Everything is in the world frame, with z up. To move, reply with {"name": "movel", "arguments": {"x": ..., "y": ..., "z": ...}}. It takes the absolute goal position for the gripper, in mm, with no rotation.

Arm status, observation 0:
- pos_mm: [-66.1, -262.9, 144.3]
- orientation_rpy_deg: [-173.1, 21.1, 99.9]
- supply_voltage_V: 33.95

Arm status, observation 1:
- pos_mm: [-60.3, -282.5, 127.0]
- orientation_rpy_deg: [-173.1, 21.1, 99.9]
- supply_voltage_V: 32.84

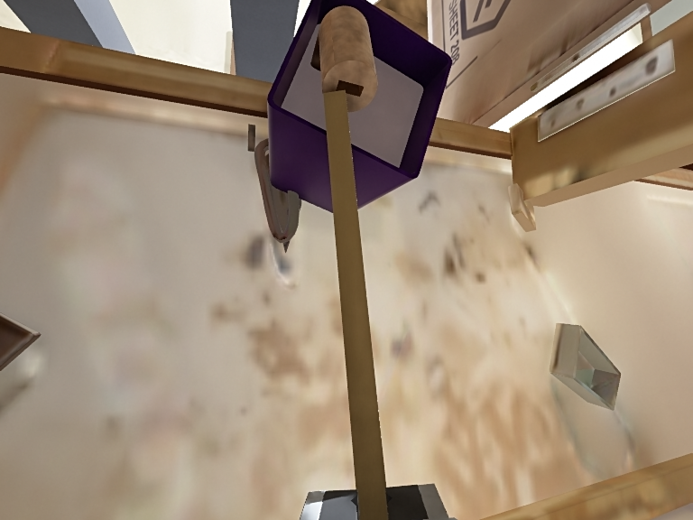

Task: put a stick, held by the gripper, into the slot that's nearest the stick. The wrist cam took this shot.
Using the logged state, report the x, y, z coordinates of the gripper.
[-60.3, -282.5, 127.0]

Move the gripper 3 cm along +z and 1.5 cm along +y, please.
{"name": "movel", "arguments": {"x": -60.3, "y": -267.5, "z": 157.0}}

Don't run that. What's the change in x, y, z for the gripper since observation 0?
[5.8, -19.6, -17.3]
